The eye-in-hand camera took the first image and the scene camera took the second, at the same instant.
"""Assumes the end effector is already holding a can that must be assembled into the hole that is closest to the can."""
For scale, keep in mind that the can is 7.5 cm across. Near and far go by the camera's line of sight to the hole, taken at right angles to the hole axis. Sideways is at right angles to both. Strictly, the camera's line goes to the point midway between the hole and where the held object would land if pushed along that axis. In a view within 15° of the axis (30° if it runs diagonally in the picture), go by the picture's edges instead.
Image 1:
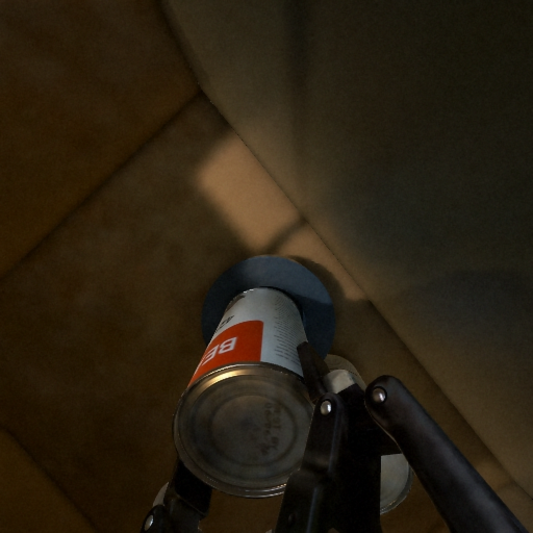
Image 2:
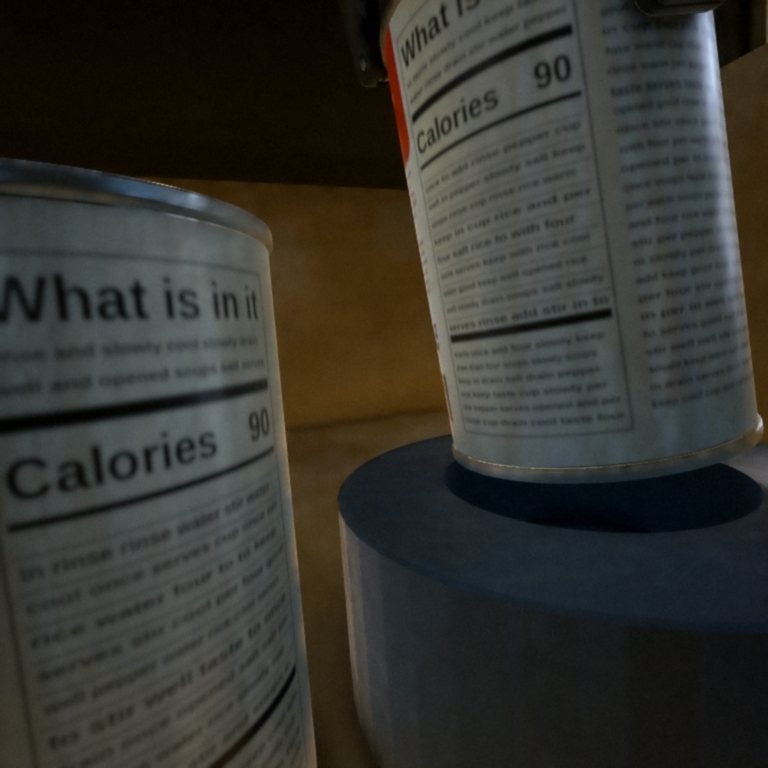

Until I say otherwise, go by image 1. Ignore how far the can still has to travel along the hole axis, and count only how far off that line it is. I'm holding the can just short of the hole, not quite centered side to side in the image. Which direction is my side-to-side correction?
Rightward.
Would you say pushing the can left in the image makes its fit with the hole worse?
Yes
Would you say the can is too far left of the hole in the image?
Yes
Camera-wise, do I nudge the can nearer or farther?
farther
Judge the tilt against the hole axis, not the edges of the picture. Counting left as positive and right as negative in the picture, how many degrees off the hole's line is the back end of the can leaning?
-3°
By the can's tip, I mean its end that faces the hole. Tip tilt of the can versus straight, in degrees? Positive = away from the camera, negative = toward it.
-6°
